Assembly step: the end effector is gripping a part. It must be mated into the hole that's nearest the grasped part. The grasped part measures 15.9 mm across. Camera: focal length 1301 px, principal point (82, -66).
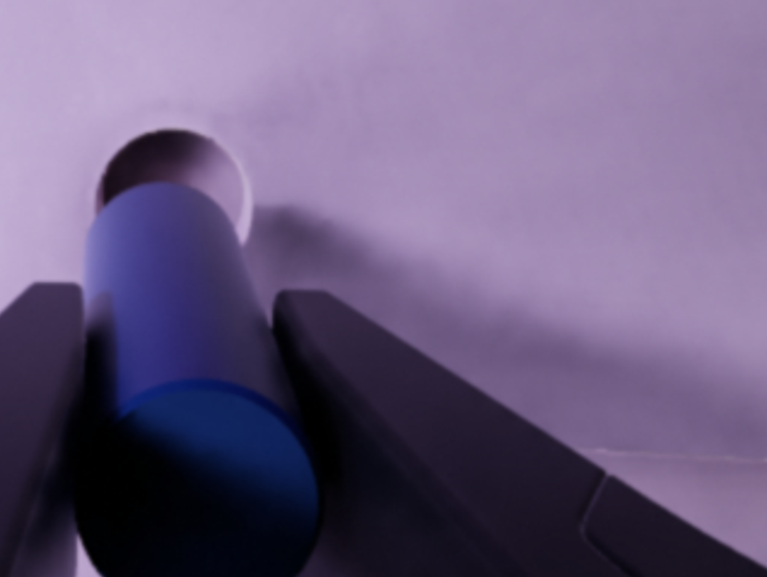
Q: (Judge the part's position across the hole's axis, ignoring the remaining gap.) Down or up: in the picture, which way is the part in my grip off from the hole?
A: down

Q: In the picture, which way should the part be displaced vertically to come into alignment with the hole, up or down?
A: Up

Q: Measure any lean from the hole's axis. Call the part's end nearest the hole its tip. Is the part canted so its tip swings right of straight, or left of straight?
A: Left

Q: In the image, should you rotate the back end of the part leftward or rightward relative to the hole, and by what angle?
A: Leftward, 3°

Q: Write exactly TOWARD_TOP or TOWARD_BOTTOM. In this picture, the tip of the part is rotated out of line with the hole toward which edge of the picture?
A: TOWARD_TOP

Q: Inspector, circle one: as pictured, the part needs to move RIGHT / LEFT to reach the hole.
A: Right

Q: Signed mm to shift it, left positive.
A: -1.3 mm
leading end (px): (161, 258)
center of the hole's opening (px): (173, 207)
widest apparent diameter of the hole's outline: 157 px
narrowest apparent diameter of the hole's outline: 153 px
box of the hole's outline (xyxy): [97, 129, 250, 285]
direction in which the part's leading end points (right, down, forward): [0.01, -0.07, 1.00]

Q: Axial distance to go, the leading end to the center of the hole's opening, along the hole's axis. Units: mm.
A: Hard to tell from nearly end-on: about 11 to 27 mm. A side view would help.
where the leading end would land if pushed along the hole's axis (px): (162, 237)
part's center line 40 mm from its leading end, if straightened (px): (159, 351)
